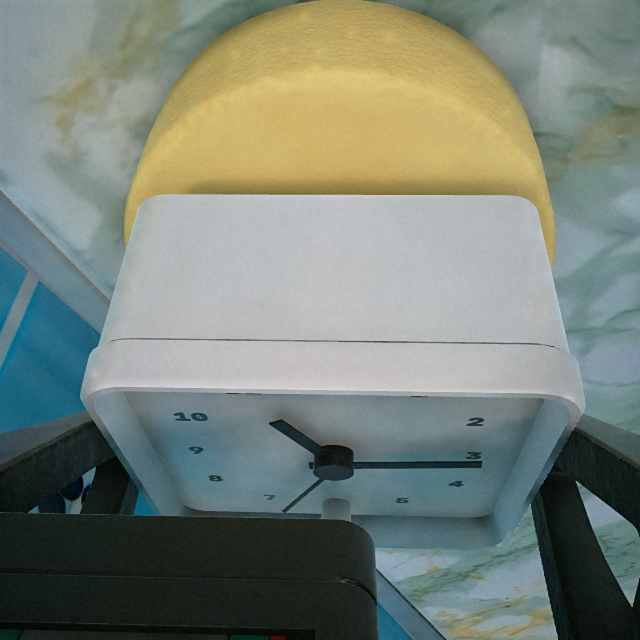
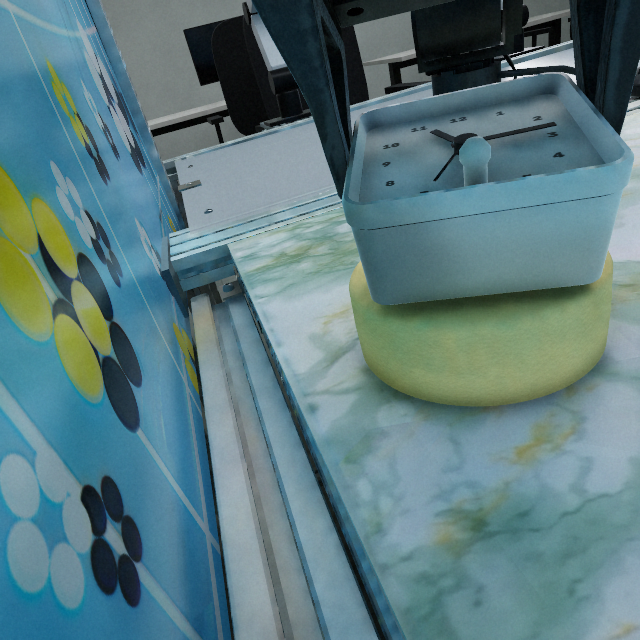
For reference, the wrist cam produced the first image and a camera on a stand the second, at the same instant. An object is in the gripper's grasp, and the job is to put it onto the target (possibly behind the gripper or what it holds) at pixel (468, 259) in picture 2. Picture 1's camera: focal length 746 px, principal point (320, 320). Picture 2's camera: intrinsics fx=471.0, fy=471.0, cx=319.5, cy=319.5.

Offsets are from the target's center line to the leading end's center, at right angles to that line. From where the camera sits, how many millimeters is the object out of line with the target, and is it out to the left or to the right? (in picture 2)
0.9 mm, to the right
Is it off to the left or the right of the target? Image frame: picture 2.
right
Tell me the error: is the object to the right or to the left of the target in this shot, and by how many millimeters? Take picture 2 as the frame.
To the right, 0.9 millimeters
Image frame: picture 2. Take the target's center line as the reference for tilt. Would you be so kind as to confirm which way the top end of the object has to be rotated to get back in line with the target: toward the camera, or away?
Away
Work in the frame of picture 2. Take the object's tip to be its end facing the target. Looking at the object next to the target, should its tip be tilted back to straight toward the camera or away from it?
Its tip should be tilted back toward the camera.
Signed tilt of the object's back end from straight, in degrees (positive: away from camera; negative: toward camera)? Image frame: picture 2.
-12°
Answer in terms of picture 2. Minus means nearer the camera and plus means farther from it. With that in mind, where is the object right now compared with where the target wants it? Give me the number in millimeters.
-0.8 mm
